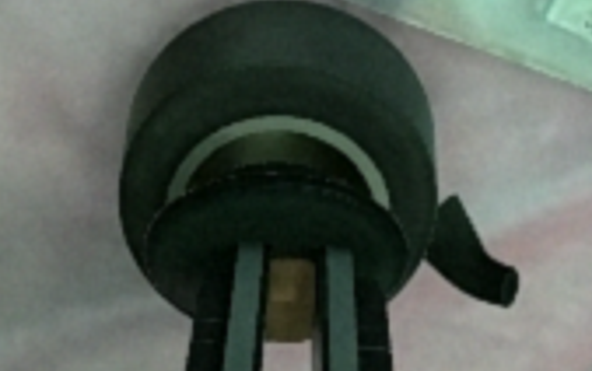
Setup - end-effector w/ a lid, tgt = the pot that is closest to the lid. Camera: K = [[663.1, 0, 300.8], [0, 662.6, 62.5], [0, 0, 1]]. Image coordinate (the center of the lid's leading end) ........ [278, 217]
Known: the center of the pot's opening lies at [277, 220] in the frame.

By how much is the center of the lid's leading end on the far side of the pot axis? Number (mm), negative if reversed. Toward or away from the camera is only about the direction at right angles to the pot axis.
-6.6
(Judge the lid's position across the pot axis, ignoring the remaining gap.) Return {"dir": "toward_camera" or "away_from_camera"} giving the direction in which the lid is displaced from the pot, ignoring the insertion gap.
{"dir": "toward_camera"}
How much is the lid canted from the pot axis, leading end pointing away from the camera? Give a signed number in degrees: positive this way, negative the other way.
-23.7
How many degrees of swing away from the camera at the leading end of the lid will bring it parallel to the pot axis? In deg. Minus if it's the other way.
23.7
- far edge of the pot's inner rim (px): [274, 303]
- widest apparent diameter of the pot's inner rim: 196 px
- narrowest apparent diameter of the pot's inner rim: 172 px
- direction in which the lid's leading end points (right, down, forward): [0.00, -0.66, 0.75]
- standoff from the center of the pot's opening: 9.4 mm
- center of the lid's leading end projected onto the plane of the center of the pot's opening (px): [279, 197]
